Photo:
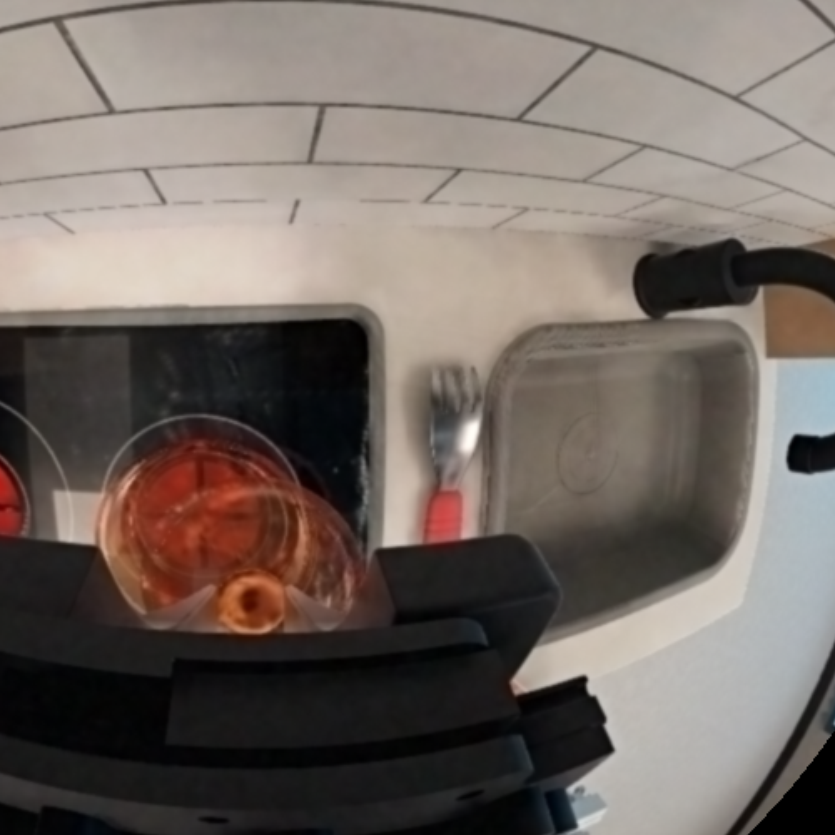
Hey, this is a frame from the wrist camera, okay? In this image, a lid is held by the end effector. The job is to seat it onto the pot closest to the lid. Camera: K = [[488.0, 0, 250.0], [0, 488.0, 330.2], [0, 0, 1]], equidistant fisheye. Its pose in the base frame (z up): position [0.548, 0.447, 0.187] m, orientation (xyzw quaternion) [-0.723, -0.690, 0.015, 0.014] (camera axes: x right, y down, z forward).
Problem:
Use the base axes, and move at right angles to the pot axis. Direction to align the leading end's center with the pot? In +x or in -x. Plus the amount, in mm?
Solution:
10.5 mm -x
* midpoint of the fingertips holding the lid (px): (248, 595)
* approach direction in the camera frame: [0.00, 0.04, 1.00]
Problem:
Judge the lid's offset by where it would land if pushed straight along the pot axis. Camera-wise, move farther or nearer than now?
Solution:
Nearer
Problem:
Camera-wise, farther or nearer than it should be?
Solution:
Farther
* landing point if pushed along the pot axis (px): (251, 570)
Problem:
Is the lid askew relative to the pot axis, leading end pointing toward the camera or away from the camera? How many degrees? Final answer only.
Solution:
11° away
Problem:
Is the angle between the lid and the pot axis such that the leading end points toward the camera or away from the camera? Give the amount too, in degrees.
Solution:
11° away
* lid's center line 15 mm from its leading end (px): (251, 595)
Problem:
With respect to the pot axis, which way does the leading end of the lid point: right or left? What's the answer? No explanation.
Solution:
right
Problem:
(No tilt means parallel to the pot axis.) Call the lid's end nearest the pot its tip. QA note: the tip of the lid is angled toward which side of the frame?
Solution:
Right
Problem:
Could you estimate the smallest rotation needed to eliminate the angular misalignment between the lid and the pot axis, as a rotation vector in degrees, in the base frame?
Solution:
[-1, 12, 0]
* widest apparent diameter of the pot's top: 214 px
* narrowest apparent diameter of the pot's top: 191 px
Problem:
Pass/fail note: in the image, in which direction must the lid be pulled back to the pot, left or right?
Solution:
Left
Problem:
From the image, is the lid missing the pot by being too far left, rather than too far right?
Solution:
No
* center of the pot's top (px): (204, 548)
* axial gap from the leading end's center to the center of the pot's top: 11.9 mm
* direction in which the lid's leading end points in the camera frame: [0.02, 0.24, 0.97]
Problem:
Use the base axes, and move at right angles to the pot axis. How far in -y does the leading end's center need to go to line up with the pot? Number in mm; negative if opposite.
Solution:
18.0
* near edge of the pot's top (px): (215, 444)
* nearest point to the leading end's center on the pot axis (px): (201, 560)
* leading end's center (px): (251, 584)
